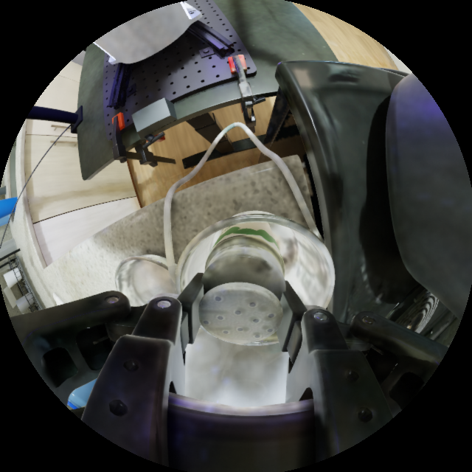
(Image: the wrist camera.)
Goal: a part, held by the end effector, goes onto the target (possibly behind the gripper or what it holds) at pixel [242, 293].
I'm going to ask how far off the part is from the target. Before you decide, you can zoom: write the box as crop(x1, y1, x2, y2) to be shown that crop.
crop(160, 210, 330, 380)
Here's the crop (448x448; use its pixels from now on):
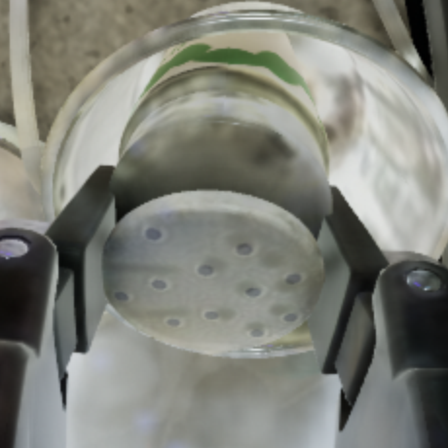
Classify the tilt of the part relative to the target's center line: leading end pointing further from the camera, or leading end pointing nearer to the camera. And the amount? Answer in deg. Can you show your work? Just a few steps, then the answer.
If it were straight, the part would be seen about 45° from end-on
It's seen about 47° from end-on
Its back end leans 47 - 45 = 2° further from the camera, so its leading end points nearer to the camera
Answer: Nearer, 2°
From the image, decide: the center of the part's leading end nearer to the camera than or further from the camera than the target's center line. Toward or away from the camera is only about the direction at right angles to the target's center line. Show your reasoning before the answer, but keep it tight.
Leading end at (212, 273), target at (218, 221)
Gap along the axis ≈ 5.3 mm
Pushed straight on, it lands at (214, 254)
Its miss has a component of 33.2 px further from the camera
Scale that way ≈ 4.1 px/mm
Offset = 33.2 / 4.1 = 8.1 mm
Answer: Further
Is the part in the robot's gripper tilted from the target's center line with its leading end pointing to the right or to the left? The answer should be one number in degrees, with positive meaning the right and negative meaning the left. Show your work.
Leading end at (212, 273)
10 mm back along its center line: (208, 316)
If it were straight, that would be at (207, 314)
The difference has a component of 1.5 px to the right
At about 6.24 px/mm, that's 1.5 / 6.24 = 0.2 mm
Its back end leans asin(0.2 / 10) = 1° that way, so its leading end points to the left
Answer: -1
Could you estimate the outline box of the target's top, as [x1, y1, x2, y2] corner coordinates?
[106, 117, 333, 297]
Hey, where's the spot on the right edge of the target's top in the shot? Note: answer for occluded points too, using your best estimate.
(331, 228)
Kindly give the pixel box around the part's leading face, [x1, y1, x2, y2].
[104, 187, 321, 333]
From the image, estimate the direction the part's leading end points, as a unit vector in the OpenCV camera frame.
[0.07, -0.35, 0.93]
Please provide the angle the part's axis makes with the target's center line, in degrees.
3°
